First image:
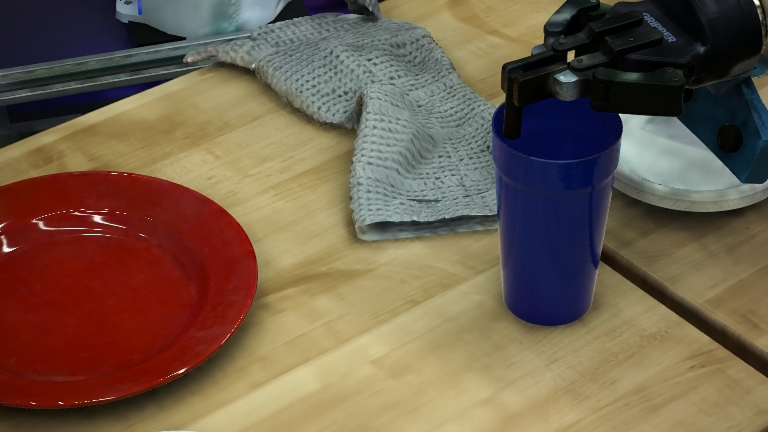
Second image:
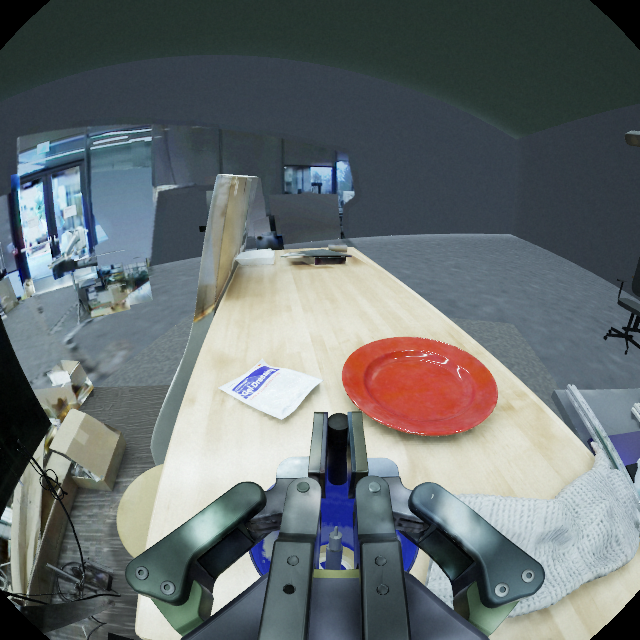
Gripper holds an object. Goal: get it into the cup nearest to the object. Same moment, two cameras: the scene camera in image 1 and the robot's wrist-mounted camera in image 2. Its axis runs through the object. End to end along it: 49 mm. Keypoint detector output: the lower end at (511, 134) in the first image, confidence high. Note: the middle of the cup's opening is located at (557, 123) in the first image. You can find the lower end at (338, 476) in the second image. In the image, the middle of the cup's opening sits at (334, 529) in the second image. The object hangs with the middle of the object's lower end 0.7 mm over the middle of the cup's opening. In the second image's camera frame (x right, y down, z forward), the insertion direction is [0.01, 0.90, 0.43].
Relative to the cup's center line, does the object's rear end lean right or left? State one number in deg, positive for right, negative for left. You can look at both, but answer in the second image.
-1.0
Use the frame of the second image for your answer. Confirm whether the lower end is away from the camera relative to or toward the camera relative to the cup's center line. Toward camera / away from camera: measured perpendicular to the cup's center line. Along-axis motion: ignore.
away
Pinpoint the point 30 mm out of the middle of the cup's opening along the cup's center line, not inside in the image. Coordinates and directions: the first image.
(559, 86)
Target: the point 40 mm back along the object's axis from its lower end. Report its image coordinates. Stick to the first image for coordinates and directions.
(515, 84)
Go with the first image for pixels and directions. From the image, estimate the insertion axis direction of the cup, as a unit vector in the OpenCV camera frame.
[0.01, 0.80, 0.60]
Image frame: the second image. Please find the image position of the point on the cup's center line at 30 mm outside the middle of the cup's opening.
(335, 503)
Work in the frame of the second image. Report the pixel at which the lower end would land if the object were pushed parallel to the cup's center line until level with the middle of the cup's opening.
(338, 477)
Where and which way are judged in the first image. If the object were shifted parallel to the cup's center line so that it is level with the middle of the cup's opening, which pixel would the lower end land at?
(511, 135)
